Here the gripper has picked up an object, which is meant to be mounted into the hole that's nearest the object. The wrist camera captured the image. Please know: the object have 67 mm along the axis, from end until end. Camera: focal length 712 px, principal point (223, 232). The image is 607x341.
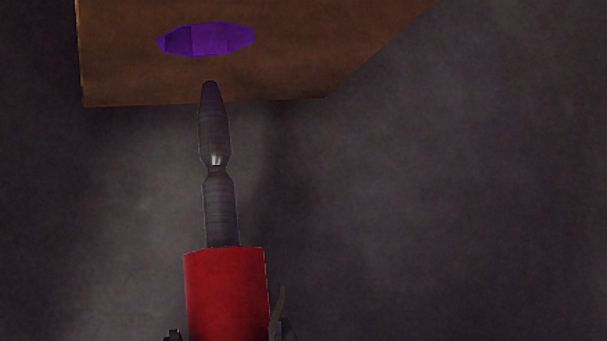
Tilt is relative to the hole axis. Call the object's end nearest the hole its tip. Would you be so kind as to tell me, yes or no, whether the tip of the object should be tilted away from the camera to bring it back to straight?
No
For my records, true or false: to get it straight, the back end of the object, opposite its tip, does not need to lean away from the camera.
False
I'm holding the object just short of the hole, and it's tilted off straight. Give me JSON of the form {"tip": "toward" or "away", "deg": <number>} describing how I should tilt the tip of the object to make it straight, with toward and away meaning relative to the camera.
{"tip": "toward", "deg": 7}
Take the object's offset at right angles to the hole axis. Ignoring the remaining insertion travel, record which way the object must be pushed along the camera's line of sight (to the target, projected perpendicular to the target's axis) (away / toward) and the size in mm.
Toward, 7.9 mm
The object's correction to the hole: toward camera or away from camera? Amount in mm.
Toward camera, 7.9 mm.
